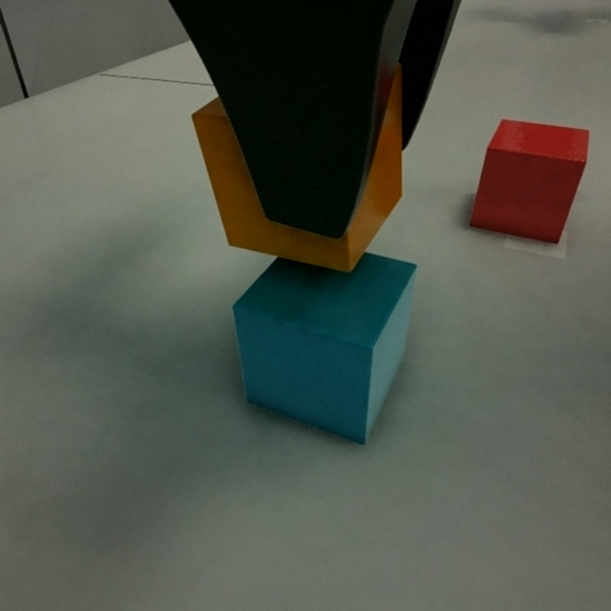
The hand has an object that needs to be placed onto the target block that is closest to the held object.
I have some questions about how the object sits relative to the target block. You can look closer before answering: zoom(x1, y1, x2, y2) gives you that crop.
zoom(180, 100, 460, 380)
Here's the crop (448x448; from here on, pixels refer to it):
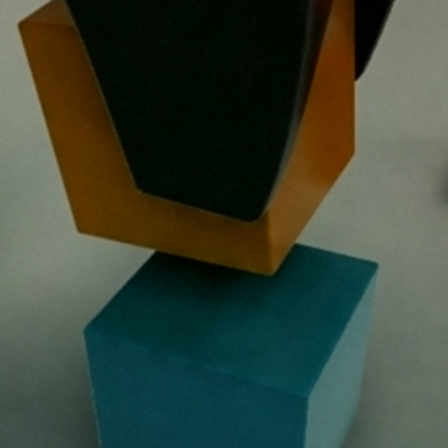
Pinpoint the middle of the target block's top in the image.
(238, 292)
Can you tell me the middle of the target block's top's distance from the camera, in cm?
14.3 cm
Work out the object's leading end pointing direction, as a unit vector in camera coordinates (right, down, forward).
[0.13, 0.73, 0.67]
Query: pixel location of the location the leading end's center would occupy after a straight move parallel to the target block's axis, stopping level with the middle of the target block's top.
(219, 231)
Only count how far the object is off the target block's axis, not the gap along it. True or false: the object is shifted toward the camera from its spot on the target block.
False
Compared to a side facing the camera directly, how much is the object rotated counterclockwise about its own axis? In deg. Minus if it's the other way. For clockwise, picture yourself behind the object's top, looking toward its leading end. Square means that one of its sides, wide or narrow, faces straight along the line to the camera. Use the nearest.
-31
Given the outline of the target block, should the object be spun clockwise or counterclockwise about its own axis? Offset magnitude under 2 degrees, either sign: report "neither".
counterclockwise
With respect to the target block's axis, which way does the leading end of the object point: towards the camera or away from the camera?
away
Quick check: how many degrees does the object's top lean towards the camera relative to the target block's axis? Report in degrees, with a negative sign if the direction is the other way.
4
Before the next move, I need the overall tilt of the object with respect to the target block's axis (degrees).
8 degrees
